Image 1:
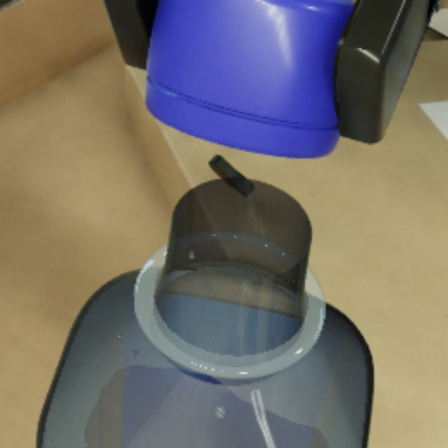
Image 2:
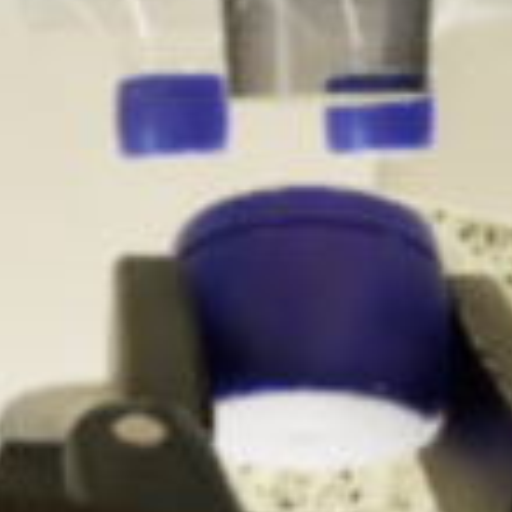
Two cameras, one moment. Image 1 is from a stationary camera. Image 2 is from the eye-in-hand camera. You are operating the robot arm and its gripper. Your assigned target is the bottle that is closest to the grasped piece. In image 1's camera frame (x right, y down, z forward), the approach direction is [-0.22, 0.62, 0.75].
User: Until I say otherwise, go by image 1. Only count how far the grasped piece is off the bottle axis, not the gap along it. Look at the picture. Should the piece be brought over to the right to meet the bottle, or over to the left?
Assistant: right

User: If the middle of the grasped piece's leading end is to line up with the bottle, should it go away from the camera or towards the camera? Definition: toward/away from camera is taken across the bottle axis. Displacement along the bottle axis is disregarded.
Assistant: towards

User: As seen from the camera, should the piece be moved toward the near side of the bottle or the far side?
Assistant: near

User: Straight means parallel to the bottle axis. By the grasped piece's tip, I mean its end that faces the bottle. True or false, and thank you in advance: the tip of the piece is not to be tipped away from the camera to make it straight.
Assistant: False

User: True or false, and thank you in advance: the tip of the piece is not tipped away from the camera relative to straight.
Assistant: True
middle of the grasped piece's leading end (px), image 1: (241, 128)
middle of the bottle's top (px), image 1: (243, 225)
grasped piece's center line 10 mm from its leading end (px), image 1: (255, 63)
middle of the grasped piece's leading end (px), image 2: (303, 244)
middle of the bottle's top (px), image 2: (326, 101)
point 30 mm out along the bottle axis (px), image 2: (332, 365)
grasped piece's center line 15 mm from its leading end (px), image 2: (305, 371)
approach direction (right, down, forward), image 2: [-0.02, -1.00, -0.02]
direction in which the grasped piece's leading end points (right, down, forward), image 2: [0.05, -0.89, 0.44]
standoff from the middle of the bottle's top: 16 mm
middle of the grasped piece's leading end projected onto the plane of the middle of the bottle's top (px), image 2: (300, 99)
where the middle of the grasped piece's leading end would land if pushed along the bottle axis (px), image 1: (230, 204)
